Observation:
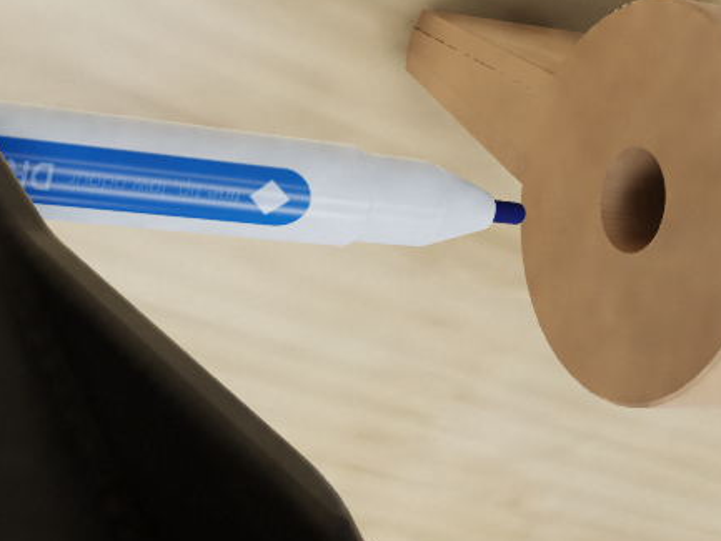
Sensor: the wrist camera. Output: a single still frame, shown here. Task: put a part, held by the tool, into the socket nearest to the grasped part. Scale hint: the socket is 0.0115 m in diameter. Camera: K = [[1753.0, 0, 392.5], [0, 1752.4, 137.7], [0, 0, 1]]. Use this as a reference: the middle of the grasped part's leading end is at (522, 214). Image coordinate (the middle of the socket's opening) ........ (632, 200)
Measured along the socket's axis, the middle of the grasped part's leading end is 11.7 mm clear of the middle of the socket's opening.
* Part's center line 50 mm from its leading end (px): (84, 167)
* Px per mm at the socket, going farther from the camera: 5.6
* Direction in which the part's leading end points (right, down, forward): [0.83, 0.11, 0.54]
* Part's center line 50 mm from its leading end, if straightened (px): (70, 174)
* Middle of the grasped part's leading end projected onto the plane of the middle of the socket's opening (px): (611, 222)

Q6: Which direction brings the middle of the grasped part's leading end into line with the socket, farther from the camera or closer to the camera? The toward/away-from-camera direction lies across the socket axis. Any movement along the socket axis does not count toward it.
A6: Closer

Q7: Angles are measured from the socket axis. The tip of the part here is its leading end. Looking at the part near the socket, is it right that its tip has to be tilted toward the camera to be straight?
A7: Yes

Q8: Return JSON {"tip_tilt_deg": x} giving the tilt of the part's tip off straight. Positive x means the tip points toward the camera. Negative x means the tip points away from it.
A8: {"tip_tilt_deg": -3.9}

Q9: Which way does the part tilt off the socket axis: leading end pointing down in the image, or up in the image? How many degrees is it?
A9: Down, 0.9 degrees

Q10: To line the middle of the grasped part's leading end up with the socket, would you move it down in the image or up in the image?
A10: Up

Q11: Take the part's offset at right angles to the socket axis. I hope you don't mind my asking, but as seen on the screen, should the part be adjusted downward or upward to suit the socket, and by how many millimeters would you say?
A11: Upward, 3 mm
